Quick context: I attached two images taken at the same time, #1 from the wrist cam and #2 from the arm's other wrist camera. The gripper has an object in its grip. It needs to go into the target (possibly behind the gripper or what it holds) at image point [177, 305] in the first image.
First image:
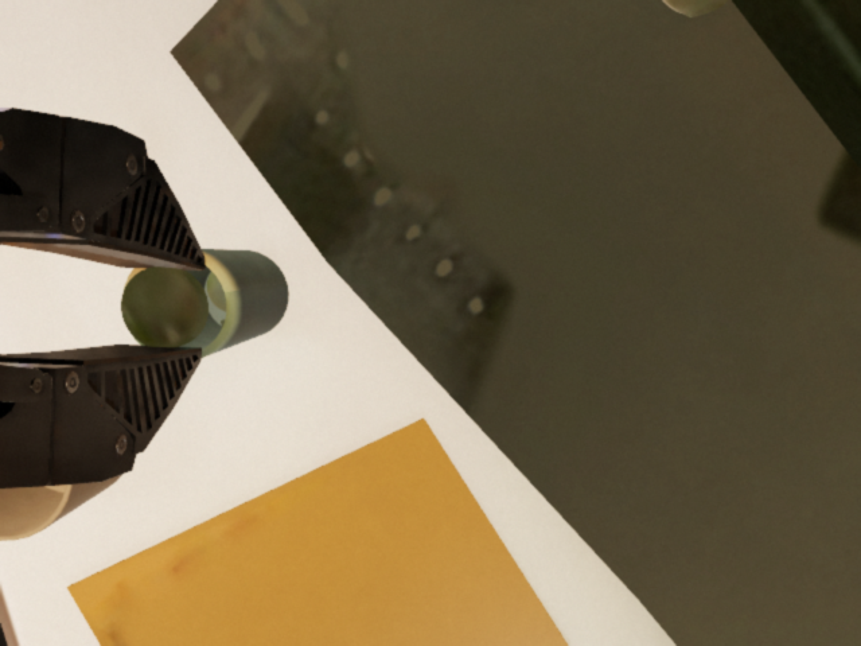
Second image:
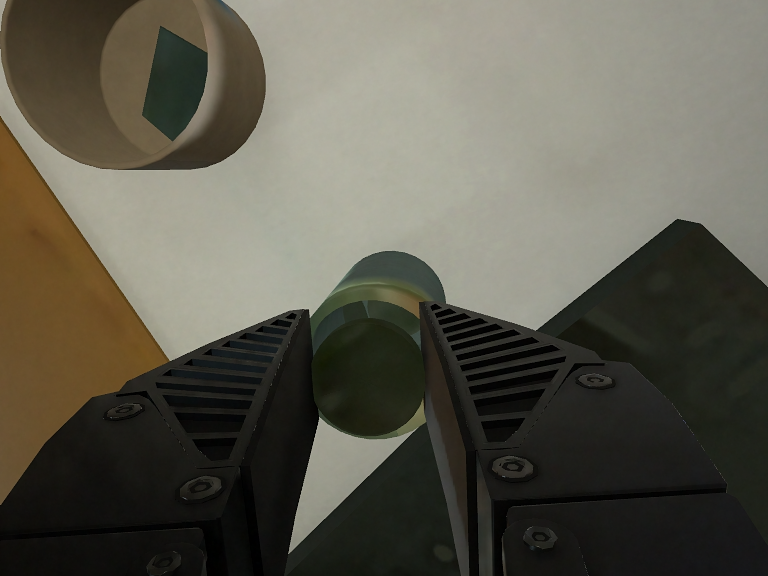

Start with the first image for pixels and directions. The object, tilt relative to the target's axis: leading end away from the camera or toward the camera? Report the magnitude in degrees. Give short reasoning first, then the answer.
If it were straight, the object would be seen about 26° from end-on
It's seen about 29° from end-on
Its rear end leans 29 - 26 = 3° away from the camera, so its leading end points toward the camera
Final answer: toward, 3°
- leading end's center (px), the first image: x=170, y=306
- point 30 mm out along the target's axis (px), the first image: x=129, y=313
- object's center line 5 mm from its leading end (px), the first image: x=162, y=308
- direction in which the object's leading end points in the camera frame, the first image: [0.10, -0.11, 0.99]
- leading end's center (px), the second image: x=370, y=372
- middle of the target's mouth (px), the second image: x=372, y=366
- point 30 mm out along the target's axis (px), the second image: x=355, y=420
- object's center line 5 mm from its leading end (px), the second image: x=367, y=379
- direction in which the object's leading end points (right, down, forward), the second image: [0.10, -0.15, 0.98]
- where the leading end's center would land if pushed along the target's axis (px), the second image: x=372, y=366
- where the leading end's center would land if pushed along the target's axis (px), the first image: x=176, y=305
